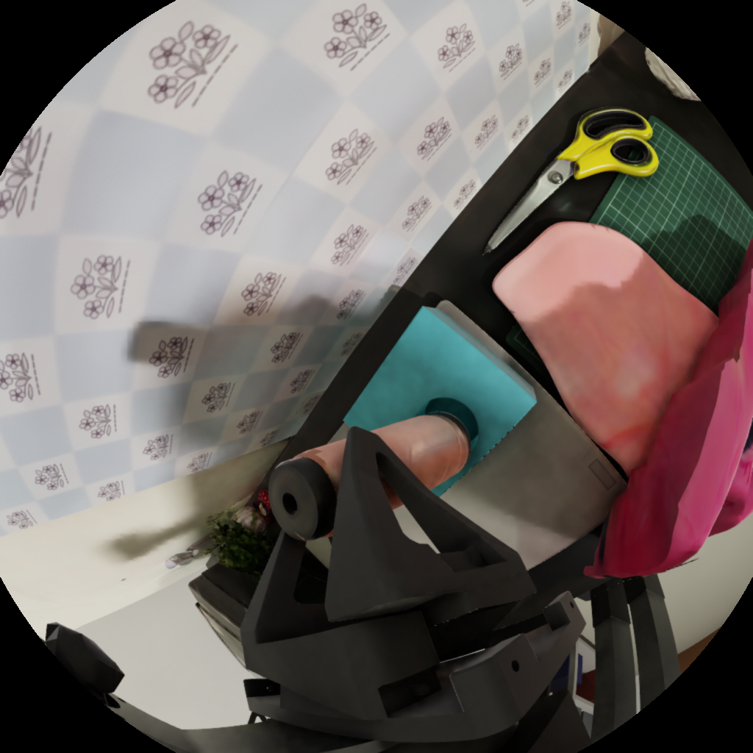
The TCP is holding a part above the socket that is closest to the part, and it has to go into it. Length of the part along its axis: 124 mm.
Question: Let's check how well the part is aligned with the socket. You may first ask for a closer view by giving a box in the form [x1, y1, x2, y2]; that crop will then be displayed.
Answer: [190, 330, 580, 720]
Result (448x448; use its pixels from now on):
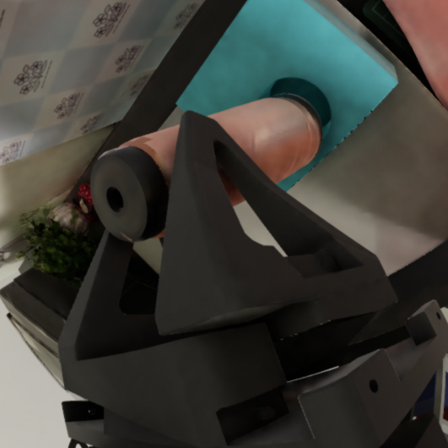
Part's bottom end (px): [286, 132]
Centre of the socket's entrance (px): [291, 116]
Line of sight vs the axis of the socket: 25°
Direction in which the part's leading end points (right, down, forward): [0.60, 0.02, 0.80]
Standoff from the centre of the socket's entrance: 6.5 mm
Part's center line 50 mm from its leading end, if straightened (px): [258, 172]
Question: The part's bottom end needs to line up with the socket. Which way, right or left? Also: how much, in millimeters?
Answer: Right, 0.8 mm
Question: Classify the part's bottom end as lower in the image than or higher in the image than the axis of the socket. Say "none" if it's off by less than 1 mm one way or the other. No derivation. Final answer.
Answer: Lower
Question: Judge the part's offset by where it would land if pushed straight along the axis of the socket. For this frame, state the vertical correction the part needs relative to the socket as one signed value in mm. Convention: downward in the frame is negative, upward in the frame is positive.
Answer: +8.0 mm
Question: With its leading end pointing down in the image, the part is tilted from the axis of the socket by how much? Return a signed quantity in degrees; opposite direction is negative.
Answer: 10
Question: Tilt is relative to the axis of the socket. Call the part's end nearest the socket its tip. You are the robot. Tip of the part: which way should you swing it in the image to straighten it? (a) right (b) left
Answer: b
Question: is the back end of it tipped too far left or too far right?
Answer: left
